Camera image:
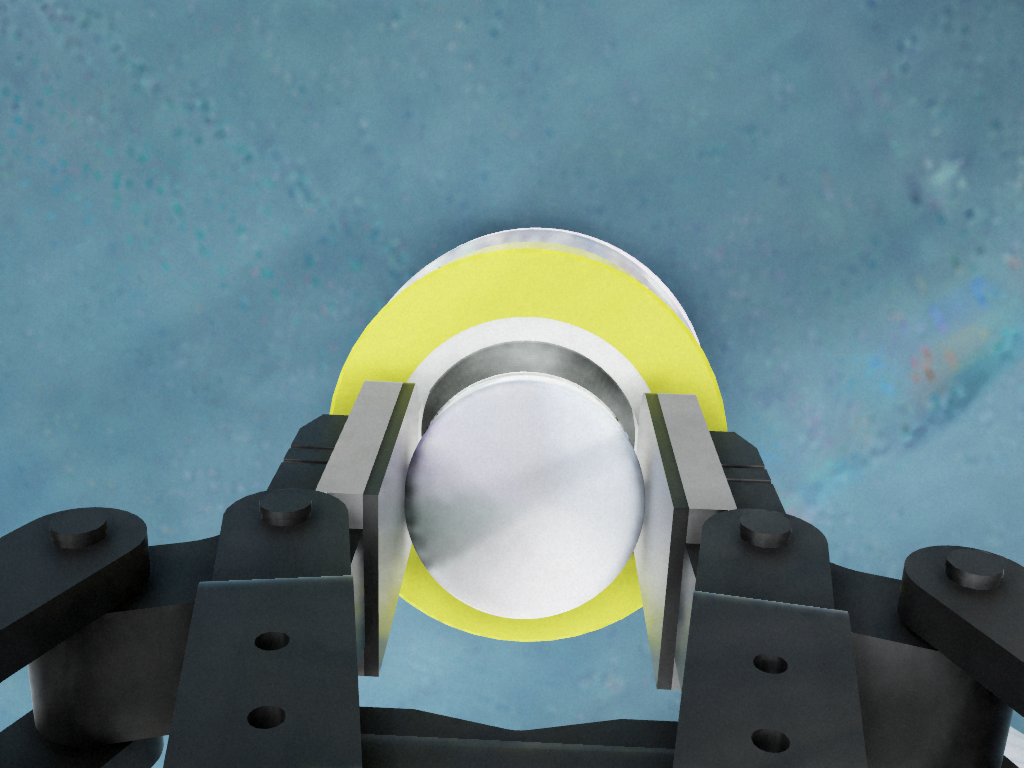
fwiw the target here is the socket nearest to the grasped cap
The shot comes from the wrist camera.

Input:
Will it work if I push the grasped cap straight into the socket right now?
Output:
No. Tilt the grasped cap's tail end 4° down in the image, pivoting on its leading end. Shift the grasped cap 3 mm up in the image. Then slide it straight in.
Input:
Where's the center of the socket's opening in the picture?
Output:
(526, 450)
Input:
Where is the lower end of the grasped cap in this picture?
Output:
(525, 477)
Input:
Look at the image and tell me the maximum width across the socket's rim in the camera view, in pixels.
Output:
228 px
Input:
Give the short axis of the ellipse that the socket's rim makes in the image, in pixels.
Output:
217 px
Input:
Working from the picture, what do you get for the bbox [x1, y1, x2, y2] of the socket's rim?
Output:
[412, 340, 640, 558]
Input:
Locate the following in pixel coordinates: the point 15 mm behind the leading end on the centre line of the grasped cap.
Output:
(524, 495)
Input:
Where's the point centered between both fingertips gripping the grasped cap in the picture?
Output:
(525, 474)
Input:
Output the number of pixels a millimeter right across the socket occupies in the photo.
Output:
7.1
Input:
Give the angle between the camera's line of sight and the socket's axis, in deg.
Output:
12°
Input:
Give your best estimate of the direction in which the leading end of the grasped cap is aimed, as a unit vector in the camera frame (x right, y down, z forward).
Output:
[0.02, -0.08, 1.00]
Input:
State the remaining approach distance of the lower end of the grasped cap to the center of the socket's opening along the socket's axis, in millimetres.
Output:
Unclear when looking along the axis: roughly 0 to 9 mm. A look from the side would help.
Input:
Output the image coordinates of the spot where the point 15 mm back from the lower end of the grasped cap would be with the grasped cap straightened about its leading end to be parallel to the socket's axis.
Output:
(523, 504)
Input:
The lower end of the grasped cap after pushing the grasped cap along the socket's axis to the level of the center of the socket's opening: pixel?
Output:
(526, 473)
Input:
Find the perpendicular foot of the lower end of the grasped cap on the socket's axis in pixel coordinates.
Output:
(525, 454)
